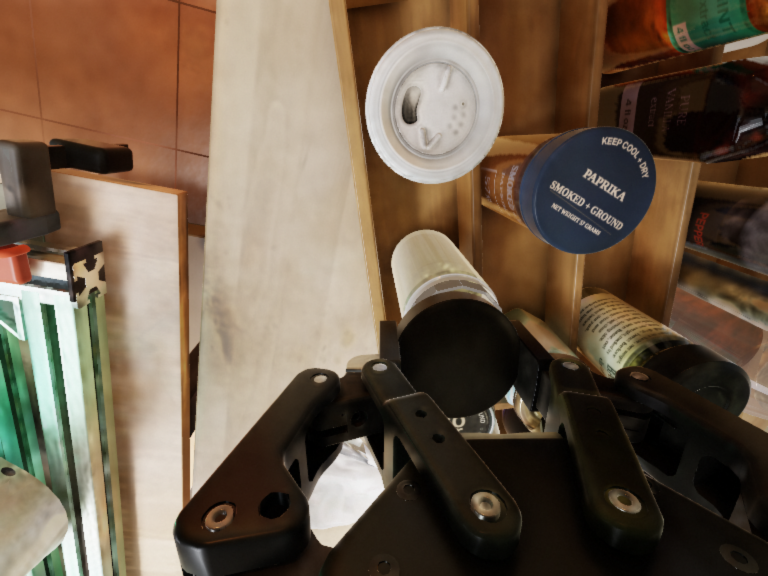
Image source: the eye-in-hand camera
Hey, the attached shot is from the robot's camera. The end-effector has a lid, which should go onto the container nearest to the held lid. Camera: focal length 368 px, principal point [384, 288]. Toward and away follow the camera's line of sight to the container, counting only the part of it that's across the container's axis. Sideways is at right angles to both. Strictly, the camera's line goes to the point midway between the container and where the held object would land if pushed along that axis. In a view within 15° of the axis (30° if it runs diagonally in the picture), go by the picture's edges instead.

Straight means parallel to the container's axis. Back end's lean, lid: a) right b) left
a
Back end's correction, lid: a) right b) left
b
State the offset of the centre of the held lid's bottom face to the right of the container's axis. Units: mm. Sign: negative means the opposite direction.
-5.4
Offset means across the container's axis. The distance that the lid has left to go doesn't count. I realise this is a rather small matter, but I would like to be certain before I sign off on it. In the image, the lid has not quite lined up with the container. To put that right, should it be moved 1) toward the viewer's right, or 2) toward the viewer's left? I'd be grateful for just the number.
1
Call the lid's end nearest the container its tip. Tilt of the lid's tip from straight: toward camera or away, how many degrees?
Away, 8°
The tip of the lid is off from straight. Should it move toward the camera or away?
toward
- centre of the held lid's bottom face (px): [451, 349]
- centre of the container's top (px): [456, 330]
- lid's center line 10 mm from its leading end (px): [456, 358]
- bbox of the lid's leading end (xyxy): [391, 290, 510, 403]
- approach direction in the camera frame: [-0.04, -0.38, 0.93]
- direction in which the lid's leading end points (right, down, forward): [-0.04, -0.23, 0.97]
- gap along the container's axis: 15.6 mm
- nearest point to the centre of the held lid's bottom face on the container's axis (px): [464, 348]
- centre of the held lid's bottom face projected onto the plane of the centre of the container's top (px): [444, 331]
